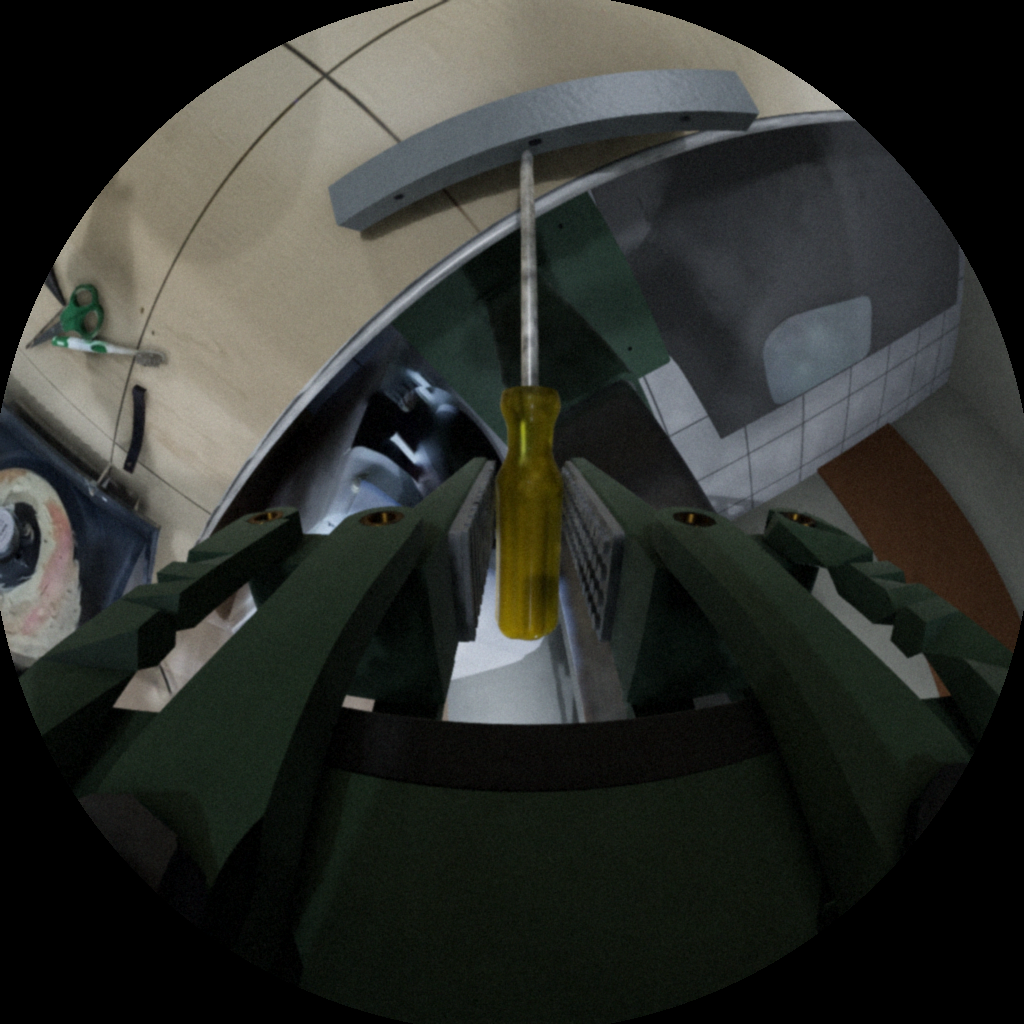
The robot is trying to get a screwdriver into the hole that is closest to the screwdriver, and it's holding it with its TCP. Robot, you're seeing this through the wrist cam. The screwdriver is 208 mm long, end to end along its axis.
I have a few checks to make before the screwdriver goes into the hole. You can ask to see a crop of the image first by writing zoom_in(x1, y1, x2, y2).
zoom_in(480, 120, 580, 220)
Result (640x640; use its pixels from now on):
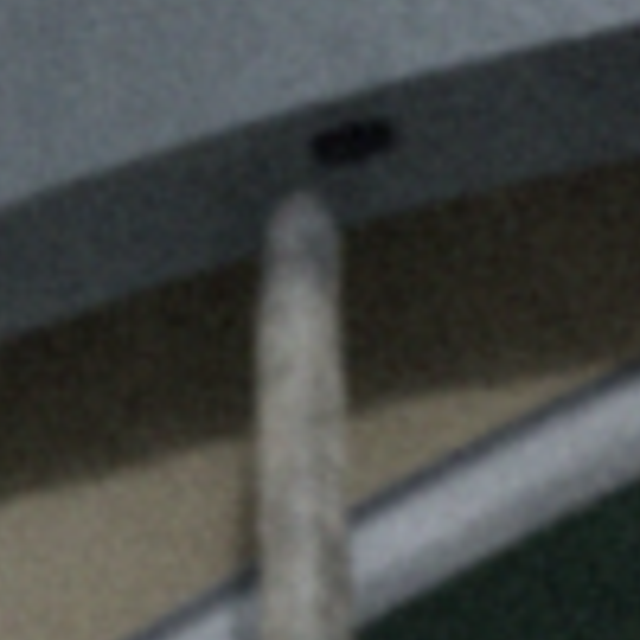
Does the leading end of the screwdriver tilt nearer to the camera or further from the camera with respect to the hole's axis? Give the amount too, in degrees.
Further, 22.4°
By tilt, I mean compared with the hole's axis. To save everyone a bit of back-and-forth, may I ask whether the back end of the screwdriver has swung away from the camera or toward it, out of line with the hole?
Toward
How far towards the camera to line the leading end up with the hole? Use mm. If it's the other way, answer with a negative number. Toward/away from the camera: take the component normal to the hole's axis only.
1
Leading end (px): [303, 194]
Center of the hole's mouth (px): [354, 142]
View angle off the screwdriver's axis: 37.4°
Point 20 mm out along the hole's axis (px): [435, 343]
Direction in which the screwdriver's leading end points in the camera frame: [0.01, -1.00, -0.09]
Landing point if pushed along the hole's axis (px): [293, 168]
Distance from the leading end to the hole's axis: 5 mm
